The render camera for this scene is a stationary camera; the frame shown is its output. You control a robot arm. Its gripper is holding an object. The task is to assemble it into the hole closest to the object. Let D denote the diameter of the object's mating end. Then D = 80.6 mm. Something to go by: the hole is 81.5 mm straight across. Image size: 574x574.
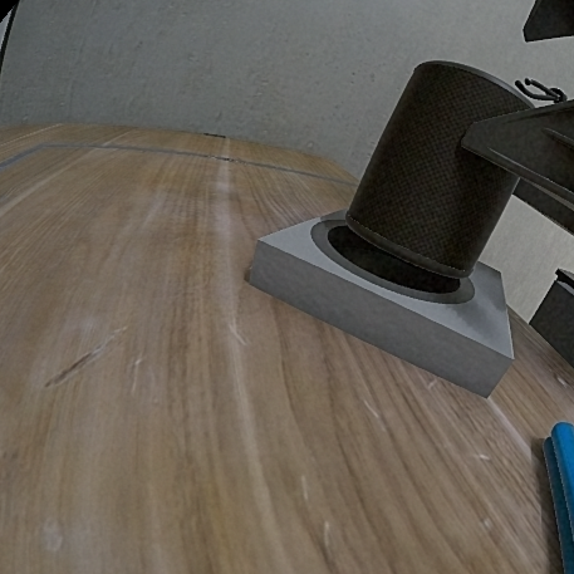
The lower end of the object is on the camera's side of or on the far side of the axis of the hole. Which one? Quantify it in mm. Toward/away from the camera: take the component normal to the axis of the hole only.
Can't tell exactly from this view: probably between 1.0 mm to the camera's side and 9.0 mm to the far side. A closer look or another angle would help.
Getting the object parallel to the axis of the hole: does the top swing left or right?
Left
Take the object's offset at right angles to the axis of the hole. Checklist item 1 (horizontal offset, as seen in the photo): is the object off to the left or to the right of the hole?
Right
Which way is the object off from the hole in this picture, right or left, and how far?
Right, 4.2 mm
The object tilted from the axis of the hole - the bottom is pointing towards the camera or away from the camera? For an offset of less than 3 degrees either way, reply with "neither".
Towards
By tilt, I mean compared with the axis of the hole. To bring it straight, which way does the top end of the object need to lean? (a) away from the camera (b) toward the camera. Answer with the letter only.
b
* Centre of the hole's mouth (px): (395, 255)
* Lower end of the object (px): (406, 247)
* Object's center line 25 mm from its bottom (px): (425, 209)
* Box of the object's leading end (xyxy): [344, 220, 465, 280]
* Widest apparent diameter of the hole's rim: 142 px
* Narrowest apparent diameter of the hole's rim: 45 px
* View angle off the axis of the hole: 72 degrees
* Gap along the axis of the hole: 4.8 mm
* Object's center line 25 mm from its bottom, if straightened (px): (423, 209)
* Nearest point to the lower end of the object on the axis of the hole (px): (398, 247)
